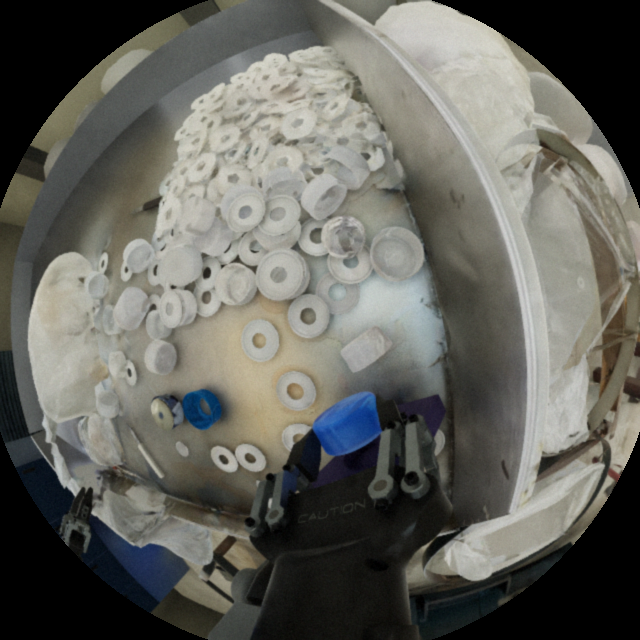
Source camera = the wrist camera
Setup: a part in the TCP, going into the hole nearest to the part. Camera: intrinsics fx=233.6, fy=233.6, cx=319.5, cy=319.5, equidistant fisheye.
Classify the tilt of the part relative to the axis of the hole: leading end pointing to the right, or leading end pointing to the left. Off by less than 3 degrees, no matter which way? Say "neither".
neither
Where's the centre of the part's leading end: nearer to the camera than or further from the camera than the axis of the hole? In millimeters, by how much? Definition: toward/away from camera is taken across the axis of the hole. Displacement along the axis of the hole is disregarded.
nearer, 17 mm
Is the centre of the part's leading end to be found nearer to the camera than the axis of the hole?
yes
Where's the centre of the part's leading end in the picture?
(356, 433)
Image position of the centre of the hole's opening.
(371, 447)
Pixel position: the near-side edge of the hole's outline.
(381, 461)
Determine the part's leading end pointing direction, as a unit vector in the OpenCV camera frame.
[0.50, 0.86, -0.11]
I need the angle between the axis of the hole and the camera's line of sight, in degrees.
62 degrees
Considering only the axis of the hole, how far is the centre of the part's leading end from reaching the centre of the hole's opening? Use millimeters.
28 mm
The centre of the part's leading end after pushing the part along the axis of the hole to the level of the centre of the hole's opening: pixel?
(372, 458)
